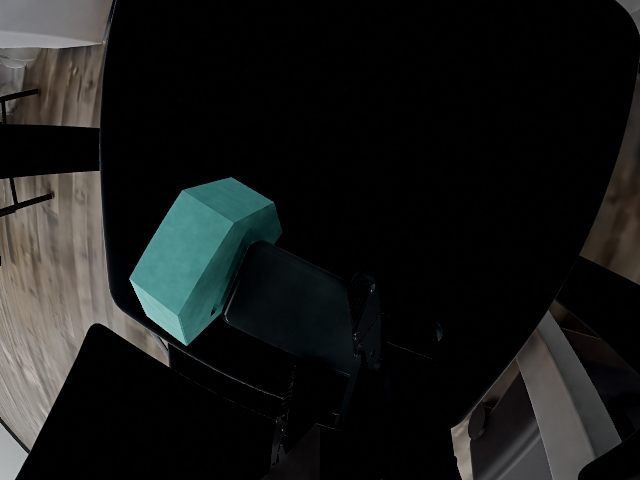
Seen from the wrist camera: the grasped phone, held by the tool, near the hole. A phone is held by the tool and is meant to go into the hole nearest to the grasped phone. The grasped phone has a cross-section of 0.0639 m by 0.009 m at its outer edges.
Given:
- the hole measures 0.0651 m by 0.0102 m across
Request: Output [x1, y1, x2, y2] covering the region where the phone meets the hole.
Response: [150, 180, 400, 430]
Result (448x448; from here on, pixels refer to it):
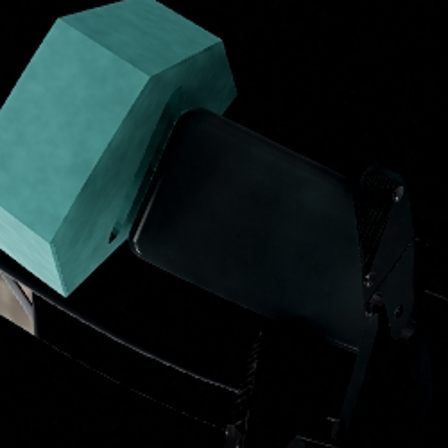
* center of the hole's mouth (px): (141, 171)
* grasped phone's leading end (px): (151, 179)
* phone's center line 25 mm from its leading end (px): (218, 212)
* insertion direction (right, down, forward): [-0.86, -0.51, 0.06]
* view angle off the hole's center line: 76 degrees
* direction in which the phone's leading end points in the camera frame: [-0.89, -0.44, -0.09]
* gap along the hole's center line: 2.5 mm
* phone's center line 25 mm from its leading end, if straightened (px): (214, 219)
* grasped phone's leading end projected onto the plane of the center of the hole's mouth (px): (145, 175)

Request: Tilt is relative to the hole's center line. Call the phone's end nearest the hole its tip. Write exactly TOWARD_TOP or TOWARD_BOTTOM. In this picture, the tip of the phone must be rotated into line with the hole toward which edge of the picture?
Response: TOWARD_TOP

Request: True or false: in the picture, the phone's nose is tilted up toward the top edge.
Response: False

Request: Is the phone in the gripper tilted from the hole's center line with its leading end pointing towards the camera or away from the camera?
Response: towards

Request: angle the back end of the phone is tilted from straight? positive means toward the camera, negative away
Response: -7°

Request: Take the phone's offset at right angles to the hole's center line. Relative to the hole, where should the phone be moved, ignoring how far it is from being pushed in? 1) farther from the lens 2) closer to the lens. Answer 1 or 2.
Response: 2

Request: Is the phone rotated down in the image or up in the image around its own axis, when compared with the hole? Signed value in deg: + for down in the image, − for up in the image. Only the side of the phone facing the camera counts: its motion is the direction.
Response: 0
